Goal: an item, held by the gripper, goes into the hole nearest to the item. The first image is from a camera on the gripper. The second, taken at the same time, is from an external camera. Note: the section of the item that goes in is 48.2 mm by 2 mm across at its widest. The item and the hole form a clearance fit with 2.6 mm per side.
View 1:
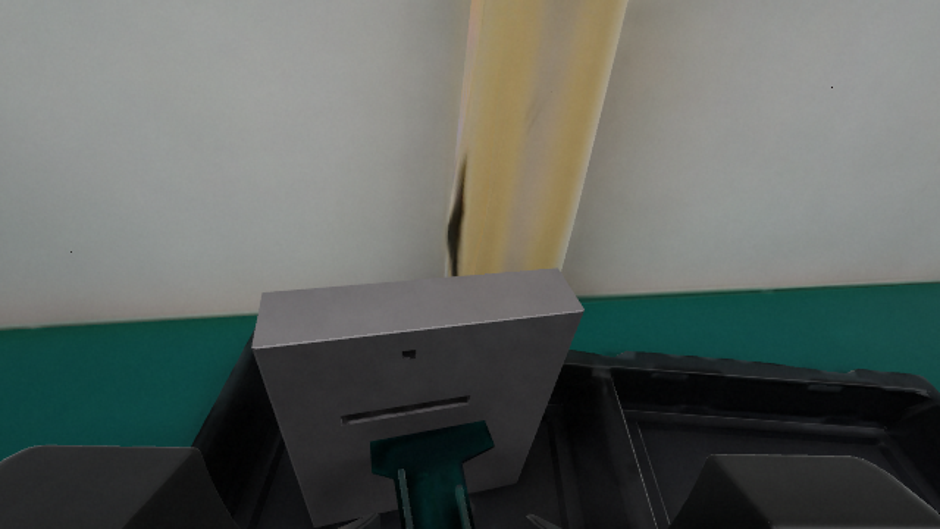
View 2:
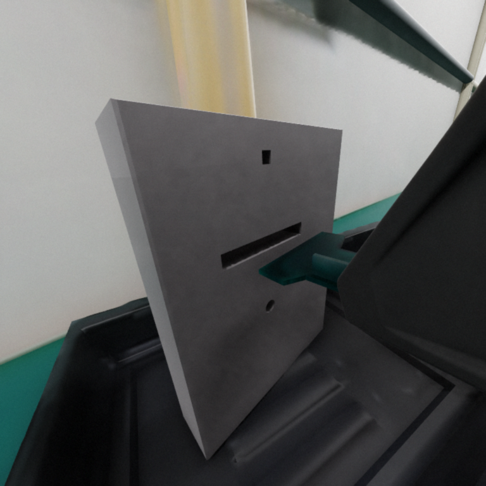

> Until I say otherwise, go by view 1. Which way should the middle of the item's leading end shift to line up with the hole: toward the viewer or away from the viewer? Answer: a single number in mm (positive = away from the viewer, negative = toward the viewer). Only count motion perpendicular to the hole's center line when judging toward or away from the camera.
-4.4
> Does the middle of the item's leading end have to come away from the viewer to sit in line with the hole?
No
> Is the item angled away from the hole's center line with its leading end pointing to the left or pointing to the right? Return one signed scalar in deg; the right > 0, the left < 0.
-0.4
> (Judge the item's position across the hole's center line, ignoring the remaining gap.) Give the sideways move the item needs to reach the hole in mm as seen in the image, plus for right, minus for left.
-7.0 mm
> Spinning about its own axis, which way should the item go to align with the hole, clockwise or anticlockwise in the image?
It should go clockwise.
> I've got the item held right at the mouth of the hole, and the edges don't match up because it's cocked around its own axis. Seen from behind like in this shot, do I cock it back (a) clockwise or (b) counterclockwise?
a
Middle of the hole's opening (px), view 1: (407, 410)
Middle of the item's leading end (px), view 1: (428, 430)
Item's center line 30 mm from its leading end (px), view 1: (443, 508)
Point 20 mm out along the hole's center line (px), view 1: (414, 456)
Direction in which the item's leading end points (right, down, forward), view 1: [-0.25, -0.64, 0.73]
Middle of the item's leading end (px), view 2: (293, 249)
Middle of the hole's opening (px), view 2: (268, 242)
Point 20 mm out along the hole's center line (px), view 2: (308, 254)
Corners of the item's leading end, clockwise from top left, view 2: (258, 269), (319, 231), (319, 234), (258, 273)
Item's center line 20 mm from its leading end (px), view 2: (338, 262)
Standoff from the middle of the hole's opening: 8.5 mm
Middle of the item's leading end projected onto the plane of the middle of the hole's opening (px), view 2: (279, 244)
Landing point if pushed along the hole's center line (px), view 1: (425, 411)
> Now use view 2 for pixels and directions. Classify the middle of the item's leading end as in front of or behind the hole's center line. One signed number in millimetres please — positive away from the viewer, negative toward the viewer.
8.3
